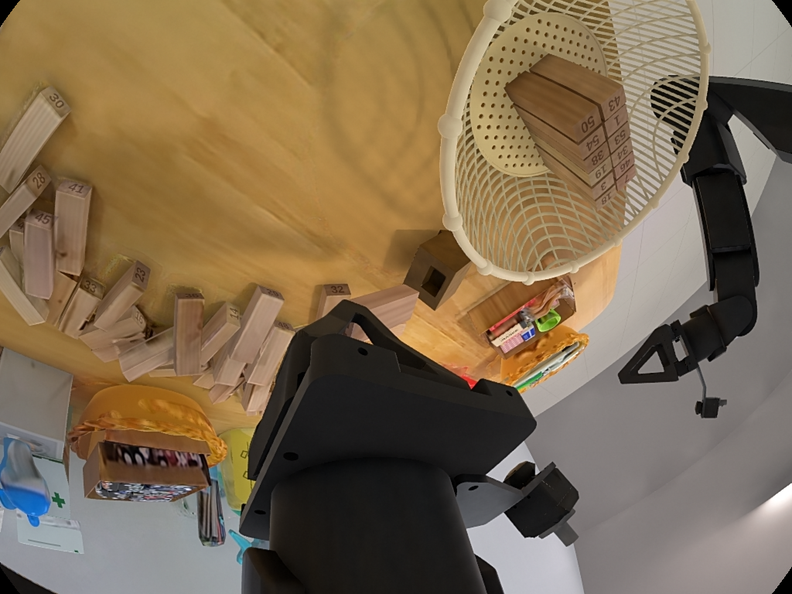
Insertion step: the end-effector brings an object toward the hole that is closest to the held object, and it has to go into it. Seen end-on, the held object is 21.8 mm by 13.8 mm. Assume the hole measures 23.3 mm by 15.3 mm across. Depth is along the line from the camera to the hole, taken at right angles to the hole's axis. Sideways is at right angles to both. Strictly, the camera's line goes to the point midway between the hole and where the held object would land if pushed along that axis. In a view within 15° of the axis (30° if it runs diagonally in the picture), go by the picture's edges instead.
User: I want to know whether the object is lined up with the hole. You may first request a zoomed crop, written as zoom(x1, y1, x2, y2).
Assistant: zoom(340, 260, 460, 380)
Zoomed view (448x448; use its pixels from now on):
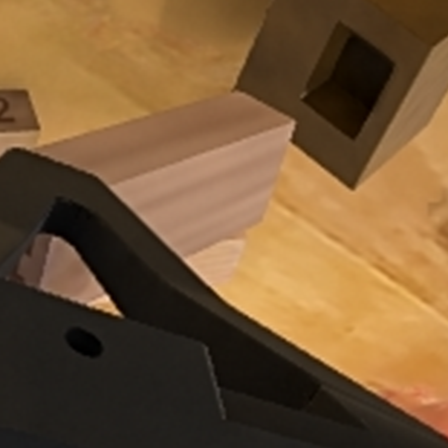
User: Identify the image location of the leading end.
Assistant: (250, 156)
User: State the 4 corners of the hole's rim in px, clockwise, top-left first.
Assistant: (338, 19), (397, 63), (354, 142), (299, 99)
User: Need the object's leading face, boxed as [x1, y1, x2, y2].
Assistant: [205, 89, 297, 222]
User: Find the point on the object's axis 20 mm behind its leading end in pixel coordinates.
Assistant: (189, 179)
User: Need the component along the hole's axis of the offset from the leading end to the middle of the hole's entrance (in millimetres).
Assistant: 35.4
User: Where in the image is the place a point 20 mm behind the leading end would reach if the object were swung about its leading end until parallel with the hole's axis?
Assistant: (184, 206)
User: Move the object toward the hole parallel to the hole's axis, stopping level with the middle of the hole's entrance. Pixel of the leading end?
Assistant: (348, 82)
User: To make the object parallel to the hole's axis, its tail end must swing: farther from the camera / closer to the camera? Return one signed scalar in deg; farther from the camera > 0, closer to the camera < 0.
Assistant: 13.3
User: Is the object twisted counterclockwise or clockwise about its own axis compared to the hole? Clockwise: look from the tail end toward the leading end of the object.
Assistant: Counterclockwise
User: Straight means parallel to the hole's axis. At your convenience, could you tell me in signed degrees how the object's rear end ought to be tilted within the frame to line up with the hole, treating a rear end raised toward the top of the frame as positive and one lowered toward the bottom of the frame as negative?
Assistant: -9.1°
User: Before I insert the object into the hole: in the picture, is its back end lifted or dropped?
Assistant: Lifted
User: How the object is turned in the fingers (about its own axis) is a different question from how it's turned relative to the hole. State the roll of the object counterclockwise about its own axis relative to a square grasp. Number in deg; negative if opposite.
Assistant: 11.2
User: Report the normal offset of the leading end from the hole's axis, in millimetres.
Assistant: 0.6
